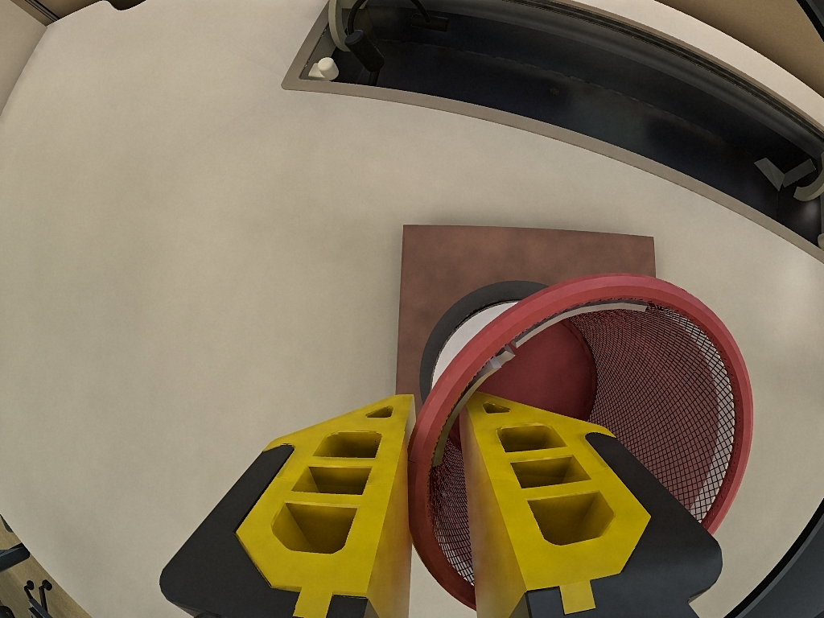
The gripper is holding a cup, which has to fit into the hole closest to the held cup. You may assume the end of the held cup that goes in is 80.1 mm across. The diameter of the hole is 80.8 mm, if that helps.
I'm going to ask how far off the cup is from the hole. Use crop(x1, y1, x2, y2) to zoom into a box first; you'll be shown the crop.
crop(340, 220, 650, 530)
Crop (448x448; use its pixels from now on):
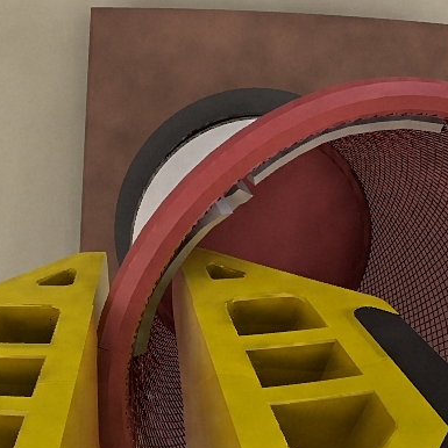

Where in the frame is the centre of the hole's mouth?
[256, 229]

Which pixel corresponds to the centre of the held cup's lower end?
[256, 243]

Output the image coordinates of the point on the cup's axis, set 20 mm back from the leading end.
[272, 259]

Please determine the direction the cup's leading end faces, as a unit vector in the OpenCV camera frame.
[0.04, -0.03, 1.00]

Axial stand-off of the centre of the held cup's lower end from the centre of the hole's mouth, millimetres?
Hard to tell when looking along the axis: roughly 0 to 21 mm. A side view would settle it.

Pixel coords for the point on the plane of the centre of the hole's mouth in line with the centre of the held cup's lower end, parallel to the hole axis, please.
[250, 238]

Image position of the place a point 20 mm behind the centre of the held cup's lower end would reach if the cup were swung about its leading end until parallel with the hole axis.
[266, 252]

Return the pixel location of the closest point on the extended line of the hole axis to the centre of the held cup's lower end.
[262, 234]

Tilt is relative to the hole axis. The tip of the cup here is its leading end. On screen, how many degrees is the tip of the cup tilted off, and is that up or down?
6°, up

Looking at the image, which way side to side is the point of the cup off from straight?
Left

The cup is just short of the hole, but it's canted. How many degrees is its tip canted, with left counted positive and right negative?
+5°

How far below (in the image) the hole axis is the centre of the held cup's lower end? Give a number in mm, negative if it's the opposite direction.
3

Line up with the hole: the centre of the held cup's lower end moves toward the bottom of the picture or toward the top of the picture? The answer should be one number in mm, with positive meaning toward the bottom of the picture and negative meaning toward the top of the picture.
-3
